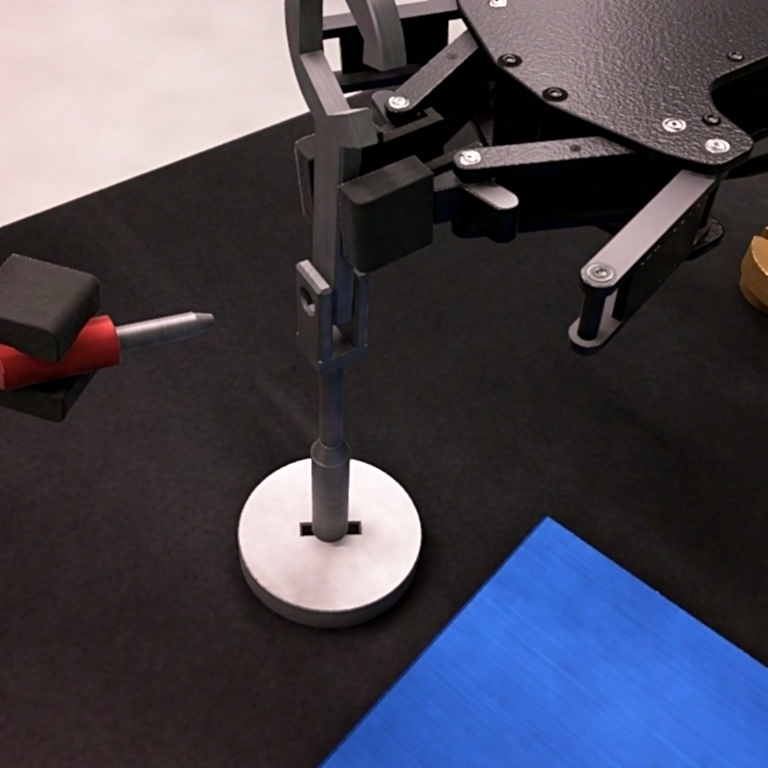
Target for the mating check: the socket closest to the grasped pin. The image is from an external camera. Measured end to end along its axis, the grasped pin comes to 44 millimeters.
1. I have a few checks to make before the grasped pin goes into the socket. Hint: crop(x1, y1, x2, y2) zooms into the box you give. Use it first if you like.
crop(50, 150, 360, 460)
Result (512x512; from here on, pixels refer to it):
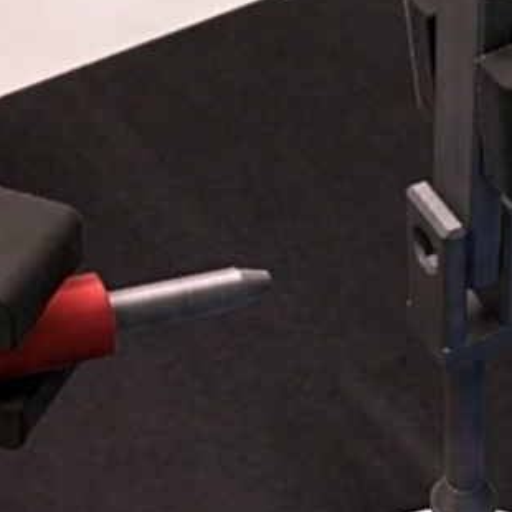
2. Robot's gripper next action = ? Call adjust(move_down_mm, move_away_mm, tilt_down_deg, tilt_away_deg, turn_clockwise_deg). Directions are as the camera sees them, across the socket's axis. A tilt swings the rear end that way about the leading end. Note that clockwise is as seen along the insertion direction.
adjust(2.8, 2.4, 7, 8, 0)
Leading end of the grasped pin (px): (269, 280)
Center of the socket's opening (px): (425, 249)
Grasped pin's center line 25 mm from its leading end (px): (75, 320)
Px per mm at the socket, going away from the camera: 2.5
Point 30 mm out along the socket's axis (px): (216, 322)
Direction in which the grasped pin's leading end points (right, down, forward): [0.83, -0.23, 0.51]
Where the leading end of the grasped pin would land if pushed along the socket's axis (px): (424, 227)
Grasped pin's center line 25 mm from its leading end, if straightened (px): (78, 346)
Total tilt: 10 degrees
